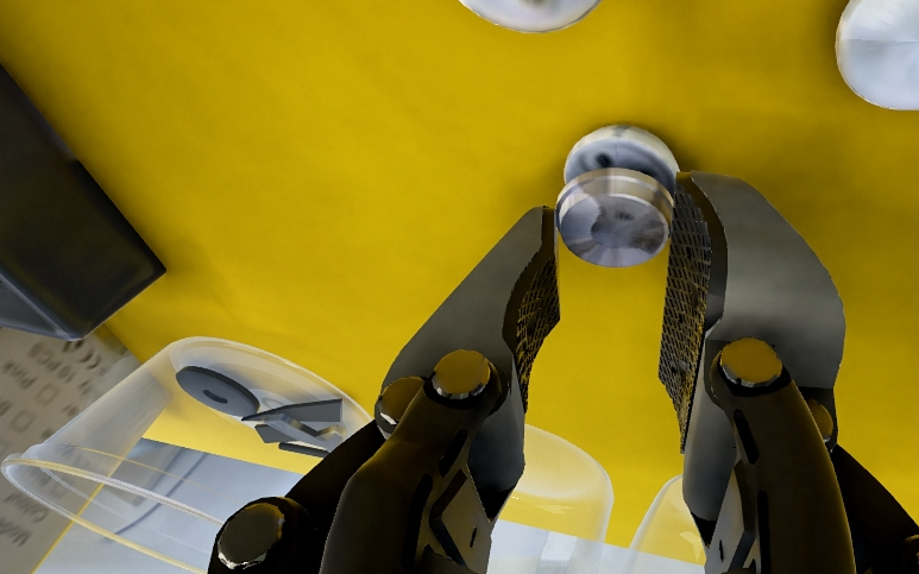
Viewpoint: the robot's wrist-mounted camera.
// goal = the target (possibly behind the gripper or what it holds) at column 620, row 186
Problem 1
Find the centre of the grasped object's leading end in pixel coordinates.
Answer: [615, 211]
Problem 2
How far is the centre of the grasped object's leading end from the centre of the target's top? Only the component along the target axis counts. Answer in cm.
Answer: 0.38 cm
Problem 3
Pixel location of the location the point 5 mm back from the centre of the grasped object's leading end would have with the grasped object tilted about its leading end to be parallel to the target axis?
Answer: [610, 226]
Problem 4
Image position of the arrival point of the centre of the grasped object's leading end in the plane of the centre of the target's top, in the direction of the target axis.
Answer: [619, 199]
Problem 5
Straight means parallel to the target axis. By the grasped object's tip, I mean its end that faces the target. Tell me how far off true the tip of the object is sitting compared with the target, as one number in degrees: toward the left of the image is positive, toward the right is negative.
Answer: 11°
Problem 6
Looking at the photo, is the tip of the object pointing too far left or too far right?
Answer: It's pointing too far left.
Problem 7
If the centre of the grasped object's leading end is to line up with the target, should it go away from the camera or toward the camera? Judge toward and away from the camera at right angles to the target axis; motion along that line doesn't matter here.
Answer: toward
